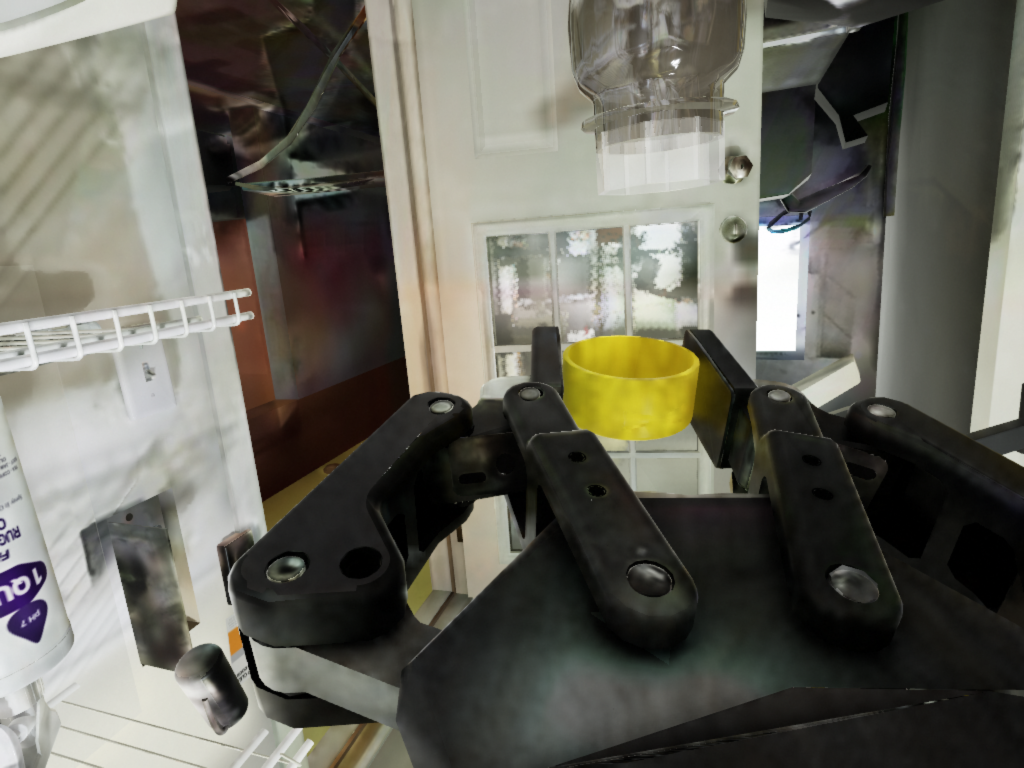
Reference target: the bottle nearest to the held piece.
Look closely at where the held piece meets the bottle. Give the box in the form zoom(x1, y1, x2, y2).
zoom(460, 90, 830, 460)
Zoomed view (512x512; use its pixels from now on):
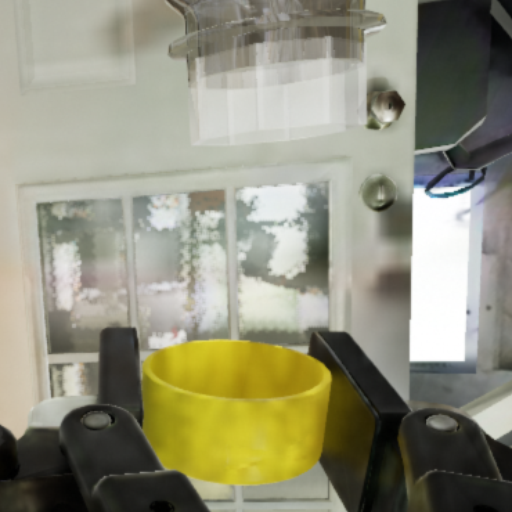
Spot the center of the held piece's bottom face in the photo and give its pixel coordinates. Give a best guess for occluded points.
x=235, y=367
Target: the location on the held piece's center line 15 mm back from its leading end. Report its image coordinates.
x=229, y=441
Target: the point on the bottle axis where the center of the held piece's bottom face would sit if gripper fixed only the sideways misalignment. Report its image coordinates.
x=280, y=368
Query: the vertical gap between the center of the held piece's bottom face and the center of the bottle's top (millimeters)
40 mm
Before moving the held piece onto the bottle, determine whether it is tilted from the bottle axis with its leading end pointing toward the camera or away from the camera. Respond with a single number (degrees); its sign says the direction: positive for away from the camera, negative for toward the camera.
-9
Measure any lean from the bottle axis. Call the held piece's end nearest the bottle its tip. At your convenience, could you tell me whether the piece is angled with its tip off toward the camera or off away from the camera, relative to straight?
Toward
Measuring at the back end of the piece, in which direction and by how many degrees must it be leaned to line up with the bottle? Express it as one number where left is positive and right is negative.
-6°
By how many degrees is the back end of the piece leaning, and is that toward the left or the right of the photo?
6°, toward the left.
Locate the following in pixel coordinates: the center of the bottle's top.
x=275, y=136
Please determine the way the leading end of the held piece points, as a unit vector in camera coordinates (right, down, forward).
[0.00, -0.93, -0.38]
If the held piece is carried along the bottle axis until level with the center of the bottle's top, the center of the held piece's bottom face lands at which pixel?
x=228, y=141
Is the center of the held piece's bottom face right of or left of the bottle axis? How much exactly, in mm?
left, 8 mm
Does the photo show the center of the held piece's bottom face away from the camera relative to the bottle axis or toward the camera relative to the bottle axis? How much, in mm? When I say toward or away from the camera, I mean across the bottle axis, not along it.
Hard to tell from this view: probably between 4 mm toward and 8 mm away. A closer look or another angle would help.
